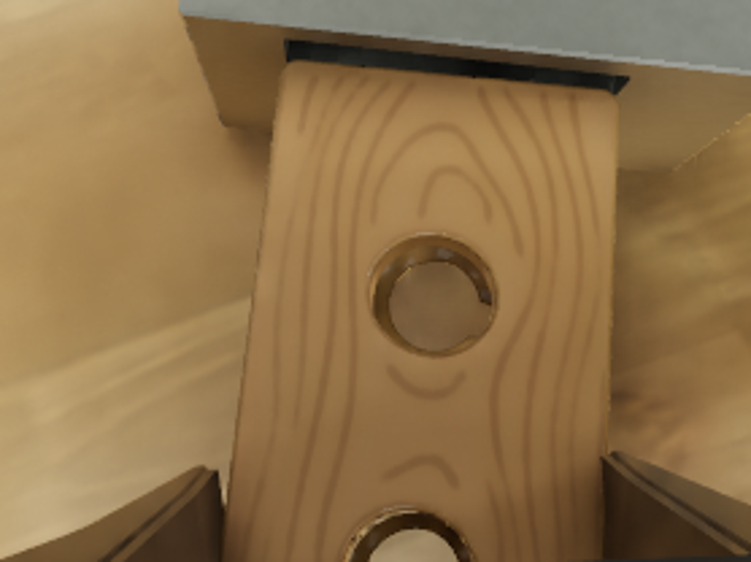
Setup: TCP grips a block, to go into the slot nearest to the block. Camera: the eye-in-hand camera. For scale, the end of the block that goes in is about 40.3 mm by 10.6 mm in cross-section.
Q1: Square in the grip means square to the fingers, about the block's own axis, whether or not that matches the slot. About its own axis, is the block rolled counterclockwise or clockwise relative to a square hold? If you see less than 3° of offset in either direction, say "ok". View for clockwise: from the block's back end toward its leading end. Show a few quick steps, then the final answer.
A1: Across its leading end, its midline runs from x=287, y=66 to x=612, y=93
Square in the fingers, that would run from x=286, y=66 to x=612, y=94
So it's rolled about 0°
=> ok
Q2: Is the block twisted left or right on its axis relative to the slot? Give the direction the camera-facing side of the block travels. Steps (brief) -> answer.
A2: Across its leading end, its midline runs from x=287, y=66 to x=612, y=93
Matched to the slot, that would run from x=286, y=63 to x=610, y=97
So it's rolled about 4° left
=> Left
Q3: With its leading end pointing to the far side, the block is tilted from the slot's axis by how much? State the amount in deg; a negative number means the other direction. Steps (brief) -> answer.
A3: If it were straight, the block would be seen about 76° from end-on
It's seen about 69° from end-on
Its back end leans 76 - 69 = 7° to the near side, so its leading end points to the far side
=> 7
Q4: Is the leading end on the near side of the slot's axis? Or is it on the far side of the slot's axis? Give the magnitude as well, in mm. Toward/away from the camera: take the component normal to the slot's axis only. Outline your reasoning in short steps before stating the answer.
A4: Leading end at x=448, y=80, slot at x=454, y=69
Gap along the axis ≈ 0.9 mm
Pushed straight in, it lands at x=449, y=73
Its miss has a component of 4.7 px to the far side
Scale that way ≈ 2.06 px/mm
Offset = 4.7 / 2.06 = 2.3 mm
=> Far side, 2.3 mm
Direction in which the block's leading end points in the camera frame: [0.09, -0.94, 0.33]
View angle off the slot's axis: 76°
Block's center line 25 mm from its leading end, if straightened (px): x=429, y=285
